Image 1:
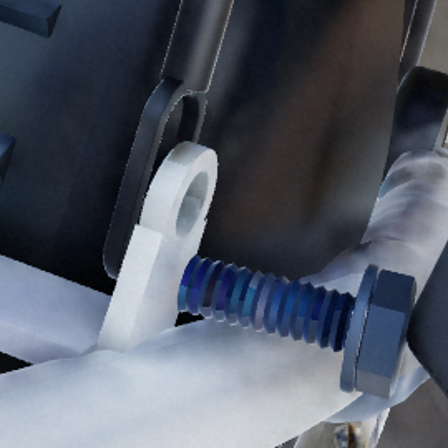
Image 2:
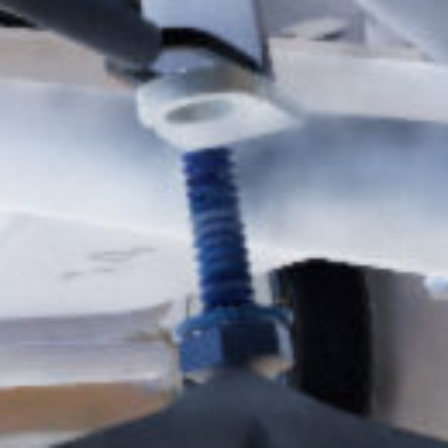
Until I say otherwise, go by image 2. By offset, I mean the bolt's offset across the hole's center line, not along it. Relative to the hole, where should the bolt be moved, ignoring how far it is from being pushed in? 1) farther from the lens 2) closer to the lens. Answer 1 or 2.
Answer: 2

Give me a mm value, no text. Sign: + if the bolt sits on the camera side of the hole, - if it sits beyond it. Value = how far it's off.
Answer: -7.4

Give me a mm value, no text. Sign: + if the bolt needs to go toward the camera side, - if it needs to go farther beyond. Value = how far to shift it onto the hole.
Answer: 7.4

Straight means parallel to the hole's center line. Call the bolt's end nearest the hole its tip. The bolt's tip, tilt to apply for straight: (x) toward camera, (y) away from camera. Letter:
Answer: x

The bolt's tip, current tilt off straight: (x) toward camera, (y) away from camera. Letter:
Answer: y

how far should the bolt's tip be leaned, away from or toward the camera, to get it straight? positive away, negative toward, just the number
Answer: -4°
